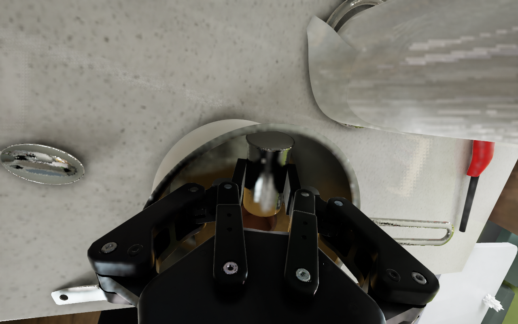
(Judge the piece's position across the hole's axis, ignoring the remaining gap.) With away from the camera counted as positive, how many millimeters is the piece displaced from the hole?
8 mm
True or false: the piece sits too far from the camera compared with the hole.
True
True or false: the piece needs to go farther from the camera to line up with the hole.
False
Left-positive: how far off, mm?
-5 mm
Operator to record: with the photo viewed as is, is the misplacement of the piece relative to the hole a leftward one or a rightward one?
Rightward
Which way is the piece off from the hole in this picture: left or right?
right
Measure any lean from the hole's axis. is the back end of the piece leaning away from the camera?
yes
